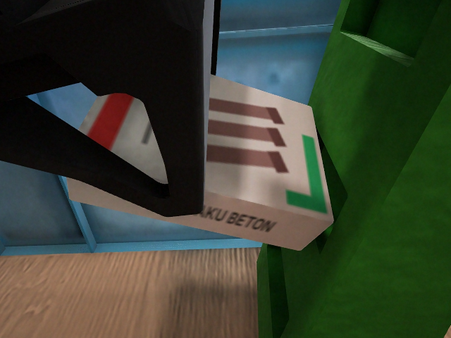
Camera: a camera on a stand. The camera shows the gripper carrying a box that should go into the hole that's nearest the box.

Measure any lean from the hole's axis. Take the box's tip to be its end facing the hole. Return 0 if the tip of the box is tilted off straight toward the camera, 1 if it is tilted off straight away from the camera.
1
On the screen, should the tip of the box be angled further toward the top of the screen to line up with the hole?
Yes
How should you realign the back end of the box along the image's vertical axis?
Tilt it down
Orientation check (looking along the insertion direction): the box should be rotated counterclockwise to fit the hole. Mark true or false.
True
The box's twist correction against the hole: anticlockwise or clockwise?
The twist correction is anticlockwise.
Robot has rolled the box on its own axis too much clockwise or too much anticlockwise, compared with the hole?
clockwise
